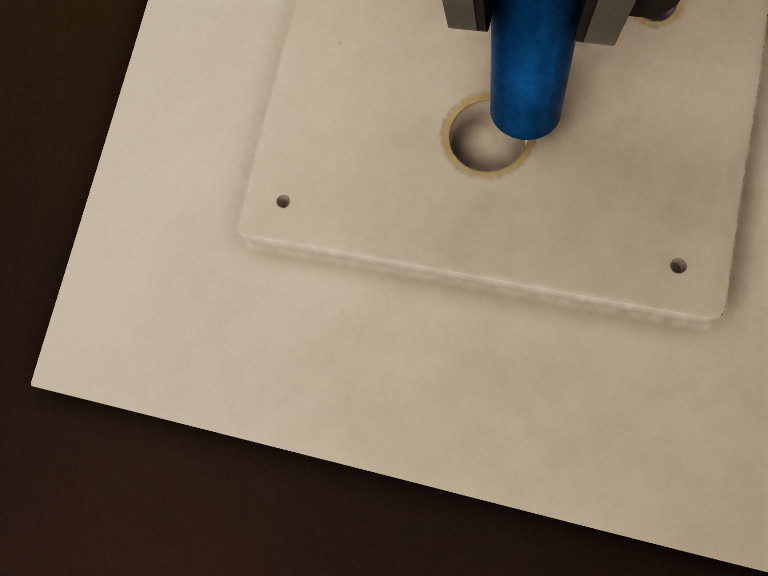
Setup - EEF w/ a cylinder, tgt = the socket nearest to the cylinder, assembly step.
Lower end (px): (525, 111)
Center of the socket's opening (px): (488, 134)
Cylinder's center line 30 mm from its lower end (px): (535, 15)
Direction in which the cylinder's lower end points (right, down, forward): [0.15, 0.31, 0.94]
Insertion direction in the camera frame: [0.16, 0.19, 0.97]
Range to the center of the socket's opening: 15.1 cm
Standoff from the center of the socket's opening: 2.7 mm
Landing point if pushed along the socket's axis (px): (524, 117)
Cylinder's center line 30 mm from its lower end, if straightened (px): (534, 34)

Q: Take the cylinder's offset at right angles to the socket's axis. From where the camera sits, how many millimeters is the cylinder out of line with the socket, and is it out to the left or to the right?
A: 8.0 mm, to the right

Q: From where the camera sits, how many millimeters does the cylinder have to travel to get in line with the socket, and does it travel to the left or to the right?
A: 8.0 mm, to the left

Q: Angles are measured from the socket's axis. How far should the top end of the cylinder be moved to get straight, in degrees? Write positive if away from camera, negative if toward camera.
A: -7°

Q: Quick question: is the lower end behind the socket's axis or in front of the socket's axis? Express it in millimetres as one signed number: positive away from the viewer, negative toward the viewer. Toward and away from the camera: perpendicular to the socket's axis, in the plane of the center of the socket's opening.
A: 4.5
